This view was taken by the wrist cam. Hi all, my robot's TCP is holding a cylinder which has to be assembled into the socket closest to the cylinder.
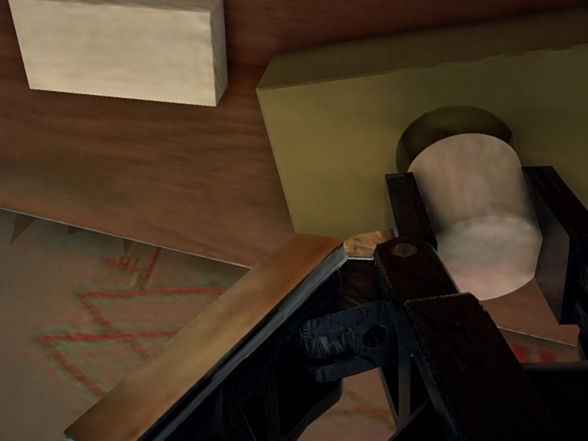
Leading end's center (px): (461, 177)

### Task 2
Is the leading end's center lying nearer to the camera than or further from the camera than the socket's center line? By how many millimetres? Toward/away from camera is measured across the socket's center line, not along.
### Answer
1 mm nearer
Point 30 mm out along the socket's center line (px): (455, 223)

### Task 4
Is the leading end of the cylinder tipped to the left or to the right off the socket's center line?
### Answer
Left

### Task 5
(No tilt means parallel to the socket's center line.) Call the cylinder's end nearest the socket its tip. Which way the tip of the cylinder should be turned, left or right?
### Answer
It should be turned to the right.
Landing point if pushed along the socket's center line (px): (461, 156)
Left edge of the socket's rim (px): (395, 160)
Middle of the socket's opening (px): (455, 158)
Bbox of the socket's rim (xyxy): [395, 105, 517, 206]
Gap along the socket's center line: 10 mm
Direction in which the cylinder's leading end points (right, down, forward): [0.01, -0.71, 0.71]
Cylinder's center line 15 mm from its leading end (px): (472, 218)

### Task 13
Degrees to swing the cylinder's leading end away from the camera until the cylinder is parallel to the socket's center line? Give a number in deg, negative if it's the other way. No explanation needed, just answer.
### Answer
10

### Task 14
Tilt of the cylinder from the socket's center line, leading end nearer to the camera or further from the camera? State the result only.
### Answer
Nearer
